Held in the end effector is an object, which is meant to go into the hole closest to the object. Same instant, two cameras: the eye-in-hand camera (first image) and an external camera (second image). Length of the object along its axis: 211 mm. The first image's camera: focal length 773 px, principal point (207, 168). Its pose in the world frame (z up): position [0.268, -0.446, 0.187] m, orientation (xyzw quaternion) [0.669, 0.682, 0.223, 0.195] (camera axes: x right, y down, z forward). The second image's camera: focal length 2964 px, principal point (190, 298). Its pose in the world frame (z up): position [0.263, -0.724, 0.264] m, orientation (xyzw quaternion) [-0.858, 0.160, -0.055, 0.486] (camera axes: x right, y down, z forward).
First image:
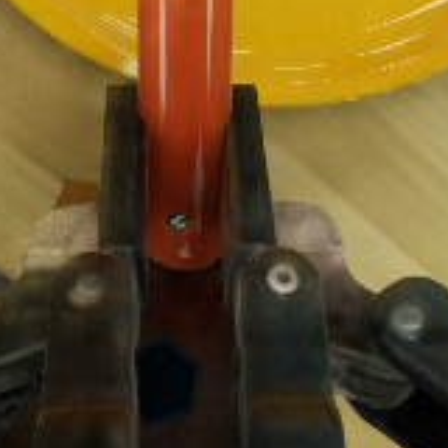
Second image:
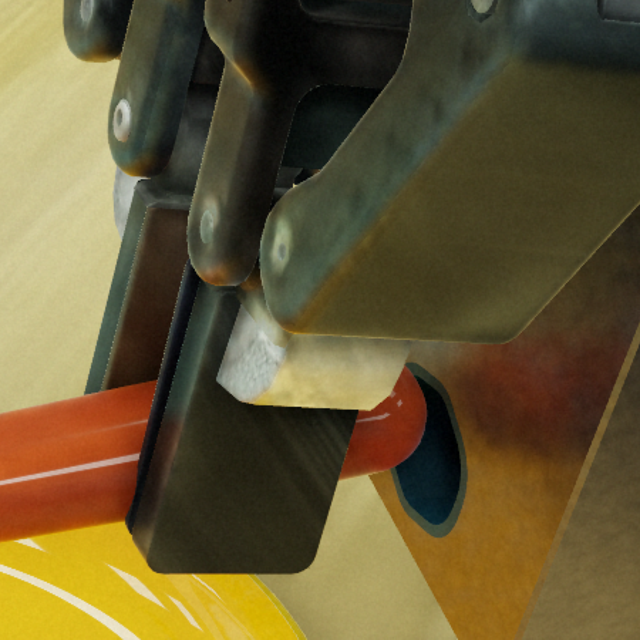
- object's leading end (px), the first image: (184, 261)
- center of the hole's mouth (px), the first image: (184, 238)
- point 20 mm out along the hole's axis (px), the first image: (183, 179)
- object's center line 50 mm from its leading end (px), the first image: (183, 54)
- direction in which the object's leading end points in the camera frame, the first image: [-0.02, 0.78, 0.62]
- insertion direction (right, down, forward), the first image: [-0.01, 0.67, 0.75]
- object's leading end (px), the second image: (418, 396)
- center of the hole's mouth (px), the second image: (423, 449)
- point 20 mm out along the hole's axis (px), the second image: (276, 456)
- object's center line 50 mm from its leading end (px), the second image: (27, 473)
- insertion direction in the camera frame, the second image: [0.92, -0.02, 0.39]
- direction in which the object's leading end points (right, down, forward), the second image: [0.94, -0.17, 0.30]
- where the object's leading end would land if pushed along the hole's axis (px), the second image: (437, 395)
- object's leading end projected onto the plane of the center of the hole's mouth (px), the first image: (184, 268)
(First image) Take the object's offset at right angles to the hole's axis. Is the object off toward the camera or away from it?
toward
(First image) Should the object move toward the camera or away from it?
away
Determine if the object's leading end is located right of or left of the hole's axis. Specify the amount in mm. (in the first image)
left, 0.2 mm
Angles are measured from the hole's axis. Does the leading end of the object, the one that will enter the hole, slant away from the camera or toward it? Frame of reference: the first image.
toward
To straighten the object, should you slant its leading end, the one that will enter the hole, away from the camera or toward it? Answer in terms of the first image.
away
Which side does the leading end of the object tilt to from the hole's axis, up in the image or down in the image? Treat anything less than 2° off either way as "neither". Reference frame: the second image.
up
